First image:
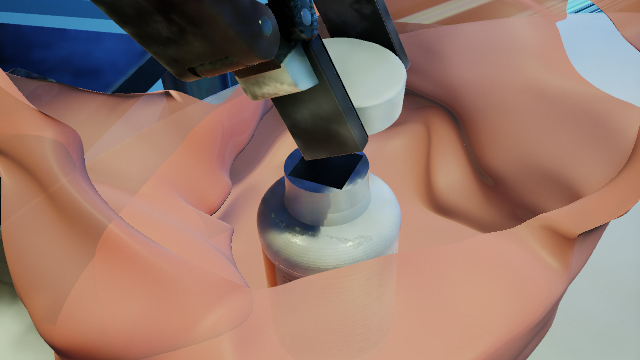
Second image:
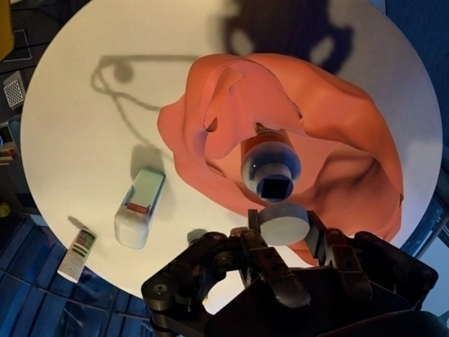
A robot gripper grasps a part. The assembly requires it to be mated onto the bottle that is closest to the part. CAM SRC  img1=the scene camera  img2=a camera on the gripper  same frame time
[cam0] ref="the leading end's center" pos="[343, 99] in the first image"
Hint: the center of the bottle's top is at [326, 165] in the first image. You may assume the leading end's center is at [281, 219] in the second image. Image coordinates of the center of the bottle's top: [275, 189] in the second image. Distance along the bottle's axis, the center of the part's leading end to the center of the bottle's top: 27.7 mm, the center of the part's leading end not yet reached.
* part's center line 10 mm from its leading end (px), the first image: [344, 74]
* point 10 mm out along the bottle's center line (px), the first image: [325, 142]
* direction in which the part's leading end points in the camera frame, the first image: [-0.03, 0.72, 0.69]
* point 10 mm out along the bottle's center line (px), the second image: [276, 197]
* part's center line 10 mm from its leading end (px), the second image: [282, 230]
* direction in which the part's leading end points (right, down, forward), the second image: [0.08, -0.65, 0.76]
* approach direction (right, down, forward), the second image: [0.04, -0.57, 0.82]
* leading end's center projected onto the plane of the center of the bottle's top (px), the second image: [276, 194]
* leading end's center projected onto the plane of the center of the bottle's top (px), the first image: [344, 165]

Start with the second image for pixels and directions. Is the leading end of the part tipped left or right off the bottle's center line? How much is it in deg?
right, 4°

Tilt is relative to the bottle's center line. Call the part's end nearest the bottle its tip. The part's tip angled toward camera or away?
toward

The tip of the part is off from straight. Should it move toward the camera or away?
away

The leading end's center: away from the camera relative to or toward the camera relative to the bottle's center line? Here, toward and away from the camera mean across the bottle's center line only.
away

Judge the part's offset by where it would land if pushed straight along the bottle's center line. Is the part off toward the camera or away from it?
away
